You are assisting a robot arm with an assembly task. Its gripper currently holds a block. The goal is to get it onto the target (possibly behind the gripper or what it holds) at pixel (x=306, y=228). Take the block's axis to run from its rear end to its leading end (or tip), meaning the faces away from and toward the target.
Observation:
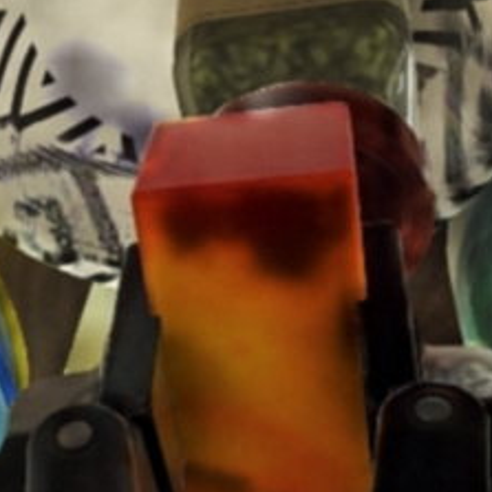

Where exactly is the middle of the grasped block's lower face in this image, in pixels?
(272, 291)

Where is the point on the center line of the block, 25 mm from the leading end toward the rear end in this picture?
(268, 372)

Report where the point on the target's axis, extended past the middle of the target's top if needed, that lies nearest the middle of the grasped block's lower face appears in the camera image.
(310, 322)

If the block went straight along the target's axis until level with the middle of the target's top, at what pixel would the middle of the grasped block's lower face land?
(272, 198)

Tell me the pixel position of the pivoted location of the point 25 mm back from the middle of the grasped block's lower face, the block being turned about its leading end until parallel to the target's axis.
(273, 411)

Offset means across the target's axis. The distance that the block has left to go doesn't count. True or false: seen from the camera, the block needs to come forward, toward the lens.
False

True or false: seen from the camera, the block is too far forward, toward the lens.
True

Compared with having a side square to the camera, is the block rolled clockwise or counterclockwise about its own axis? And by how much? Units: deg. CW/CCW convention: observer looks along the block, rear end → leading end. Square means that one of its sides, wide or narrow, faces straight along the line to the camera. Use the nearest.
counterclockwise, 9 degrees

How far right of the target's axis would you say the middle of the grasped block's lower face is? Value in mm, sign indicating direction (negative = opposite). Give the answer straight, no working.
-5.8

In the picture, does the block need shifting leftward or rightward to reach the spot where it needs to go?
It needs shifting rightward.

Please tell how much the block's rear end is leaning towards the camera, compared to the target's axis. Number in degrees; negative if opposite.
16

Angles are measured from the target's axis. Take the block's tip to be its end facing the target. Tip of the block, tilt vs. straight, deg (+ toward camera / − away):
-16°

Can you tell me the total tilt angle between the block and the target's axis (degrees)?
16 degrees
